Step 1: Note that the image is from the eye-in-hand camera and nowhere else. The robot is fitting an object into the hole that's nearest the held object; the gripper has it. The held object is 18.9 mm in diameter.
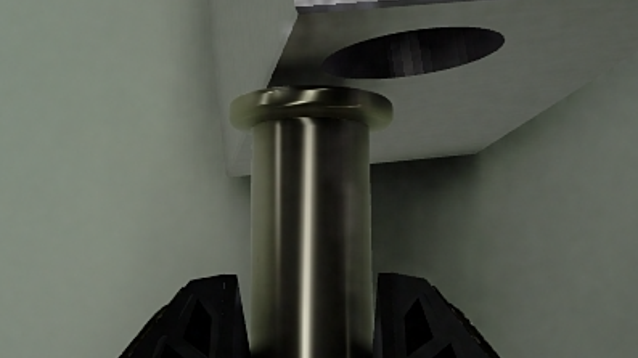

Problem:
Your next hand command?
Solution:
Swing the object's rear end 7° to the right, pivoting on its leading end. Shift the object 12.0 mm to the right and 6.7 mm nearer to the camera. Then guide it straight in.
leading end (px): (310, 103)
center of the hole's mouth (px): (412, 55)
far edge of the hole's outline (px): (411, 76)
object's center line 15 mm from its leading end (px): (310, 234)
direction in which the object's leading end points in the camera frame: [0.01, -0.97, 0.25]
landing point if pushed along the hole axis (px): (307, 83)
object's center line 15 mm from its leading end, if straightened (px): (326, 233)
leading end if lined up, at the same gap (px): (415, 75)
